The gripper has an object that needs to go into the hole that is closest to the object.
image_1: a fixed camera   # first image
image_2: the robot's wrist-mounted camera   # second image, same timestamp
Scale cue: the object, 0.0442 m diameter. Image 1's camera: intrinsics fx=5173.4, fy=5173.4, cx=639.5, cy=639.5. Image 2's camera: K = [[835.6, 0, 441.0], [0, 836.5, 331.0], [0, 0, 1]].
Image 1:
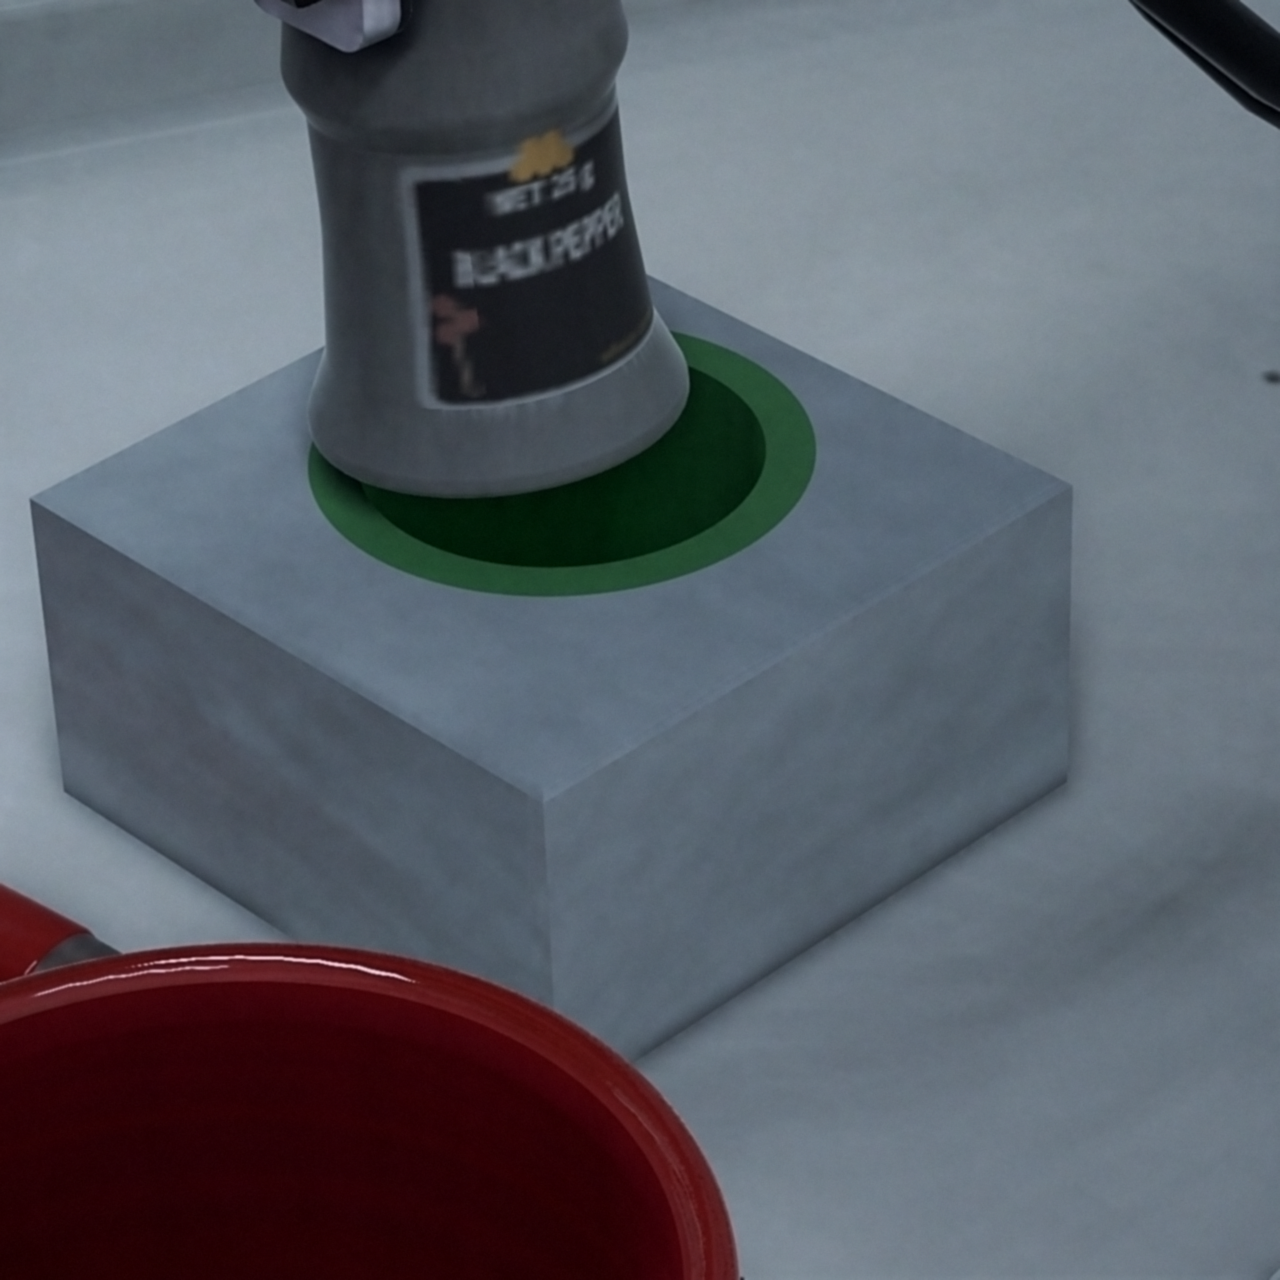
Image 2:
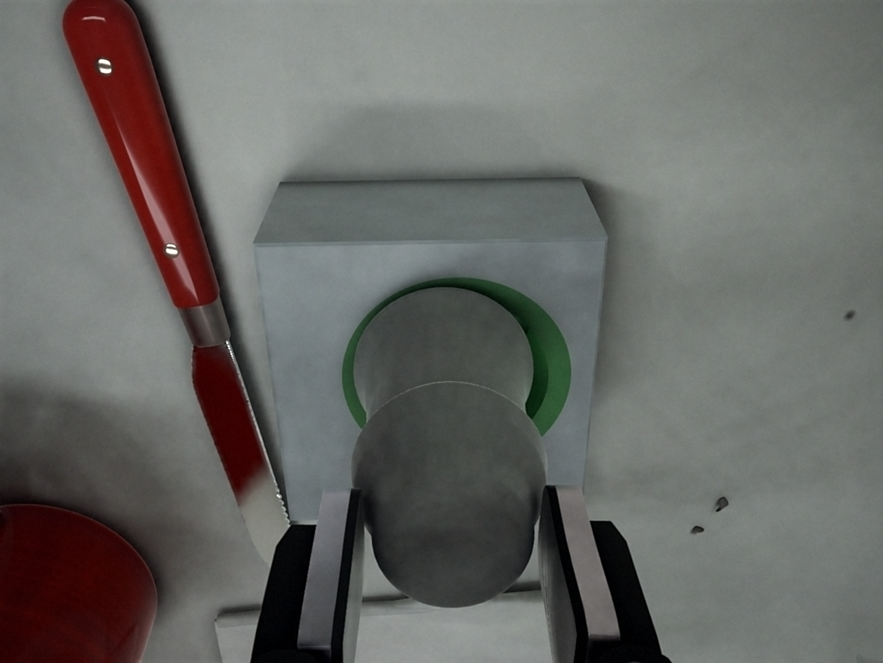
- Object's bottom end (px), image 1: x=499, y=408
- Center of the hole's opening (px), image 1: x=561, y=453
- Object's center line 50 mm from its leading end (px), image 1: x=449, y=10
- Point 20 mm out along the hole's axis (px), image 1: x=554, y=305
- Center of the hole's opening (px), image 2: x=456, y=380
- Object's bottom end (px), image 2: x=443, y=369
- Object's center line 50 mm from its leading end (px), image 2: x=450, y=484
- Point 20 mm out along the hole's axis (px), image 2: x=459, y=426
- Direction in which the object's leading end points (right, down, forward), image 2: [-0.02, -0.40, 0.91]
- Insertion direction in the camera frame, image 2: [-0.02, -0.50, 0.87]
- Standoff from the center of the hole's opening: 4.8 mm
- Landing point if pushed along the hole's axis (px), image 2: x=443, y=358
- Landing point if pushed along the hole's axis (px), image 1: x=501, y=444
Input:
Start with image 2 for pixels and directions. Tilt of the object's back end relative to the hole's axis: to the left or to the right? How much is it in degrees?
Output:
Right, 1 degree
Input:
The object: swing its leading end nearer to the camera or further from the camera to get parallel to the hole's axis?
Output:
Nearer
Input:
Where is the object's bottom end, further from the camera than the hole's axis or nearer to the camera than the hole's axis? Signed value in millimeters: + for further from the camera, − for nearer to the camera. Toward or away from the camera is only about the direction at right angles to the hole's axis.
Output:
-6.7
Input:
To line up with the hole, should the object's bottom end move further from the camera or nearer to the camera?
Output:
Further
